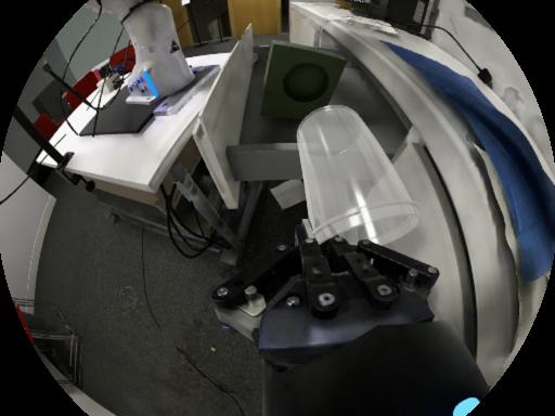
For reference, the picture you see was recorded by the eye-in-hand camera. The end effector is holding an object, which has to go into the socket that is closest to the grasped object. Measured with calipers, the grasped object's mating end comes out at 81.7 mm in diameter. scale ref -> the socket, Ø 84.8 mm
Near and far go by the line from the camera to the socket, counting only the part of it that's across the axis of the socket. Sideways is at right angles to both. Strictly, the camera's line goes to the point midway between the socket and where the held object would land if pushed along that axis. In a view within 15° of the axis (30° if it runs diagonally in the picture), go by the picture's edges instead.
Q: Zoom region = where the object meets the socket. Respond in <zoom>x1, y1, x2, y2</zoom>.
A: <zoom>150, 0, 420, 270</zoom>
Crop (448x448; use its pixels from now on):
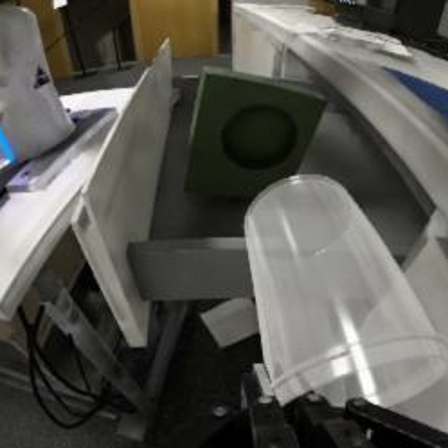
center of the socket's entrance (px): (260,138)
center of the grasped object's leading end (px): (299,220)
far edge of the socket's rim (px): (274,166)
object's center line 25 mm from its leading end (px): (310,244)
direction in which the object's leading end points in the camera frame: [-0.11, -0.88, 0.46]
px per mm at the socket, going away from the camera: 0.8
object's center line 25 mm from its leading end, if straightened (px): (309,245)
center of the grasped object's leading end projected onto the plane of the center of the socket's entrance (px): (254,126)
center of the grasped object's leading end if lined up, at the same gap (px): (305,235)

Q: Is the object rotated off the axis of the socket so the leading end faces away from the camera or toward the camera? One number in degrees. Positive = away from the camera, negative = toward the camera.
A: 0

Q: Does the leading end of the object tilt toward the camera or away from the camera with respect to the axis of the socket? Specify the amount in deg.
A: 0°

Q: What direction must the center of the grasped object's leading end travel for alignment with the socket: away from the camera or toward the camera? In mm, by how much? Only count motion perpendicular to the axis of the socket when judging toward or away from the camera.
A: Hard to tell from this view: probably between 16.0 mm away and 26.0 mm away. I'd look again from closer, or from another side.

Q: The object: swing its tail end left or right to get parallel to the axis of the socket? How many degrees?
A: 0°
